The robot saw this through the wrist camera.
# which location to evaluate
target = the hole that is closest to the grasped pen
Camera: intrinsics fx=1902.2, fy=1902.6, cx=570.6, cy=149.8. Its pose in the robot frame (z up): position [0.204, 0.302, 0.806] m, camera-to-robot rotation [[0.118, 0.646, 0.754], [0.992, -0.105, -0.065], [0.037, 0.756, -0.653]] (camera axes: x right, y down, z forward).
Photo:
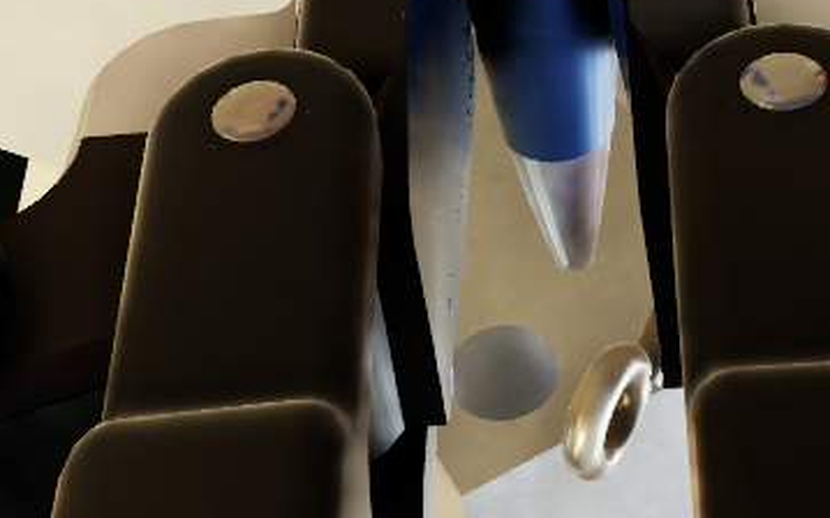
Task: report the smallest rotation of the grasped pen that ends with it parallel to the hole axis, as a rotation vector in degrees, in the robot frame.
[0, 6, 0]
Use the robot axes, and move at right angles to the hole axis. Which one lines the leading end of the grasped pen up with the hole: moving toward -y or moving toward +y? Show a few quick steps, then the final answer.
Move to the right ≈ -7.6 mm, along [0.03, 0.99, -0.11]
Move away from the viewer ≈ 4.5 mm, along [0.00, -0.11, -0.99]
y: -7.6 × 0.99 + 4.5 × -0.11 = -8.0 mm
Final answer: -y
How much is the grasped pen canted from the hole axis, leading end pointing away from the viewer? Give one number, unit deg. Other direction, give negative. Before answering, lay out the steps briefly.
Leading end at (575, 260)
20 mm back along its center line: (550, 74)
If it were straight, that would be at (551, 93)
The difference has a component of 19.8 px away from the viewer
At about 10.1 px/mm, that's 19.8 / 10.1 = 2.0 mm
Its rear end leans asin(2.0 / 20) = 6° that way, so its leading end points toward the viewer
Final answer: -6
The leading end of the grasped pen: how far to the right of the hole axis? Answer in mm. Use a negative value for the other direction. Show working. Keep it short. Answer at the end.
Leading end at (575, 260), hole at (503, 372)
Gap along the axis ≈ 20.1 mm
Pushed straight in, it lands at (594, 399)
Its miss has a component of 85.3 px to the right
Scale that way ≈ 11.26 px/mm
Offset = 85.3 / 11.26 = 7.6 mm
Final answer: 7.6
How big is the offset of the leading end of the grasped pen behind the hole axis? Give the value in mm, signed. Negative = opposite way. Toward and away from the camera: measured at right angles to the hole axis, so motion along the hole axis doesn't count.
-4.5
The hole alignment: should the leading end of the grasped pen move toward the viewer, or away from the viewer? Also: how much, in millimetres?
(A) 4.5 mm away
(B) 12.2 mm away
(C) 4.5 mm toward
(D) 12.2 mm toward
A
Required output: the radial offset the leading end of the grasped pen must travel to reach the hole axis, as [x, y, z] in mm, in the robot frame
[-0.2, -8.0, -3.6]
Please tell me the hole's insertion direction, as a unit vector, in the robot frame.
[1.00, -0.03, 0.00]
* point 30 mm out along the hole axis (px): (459, 155)
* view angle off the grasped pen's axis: 43 degrees
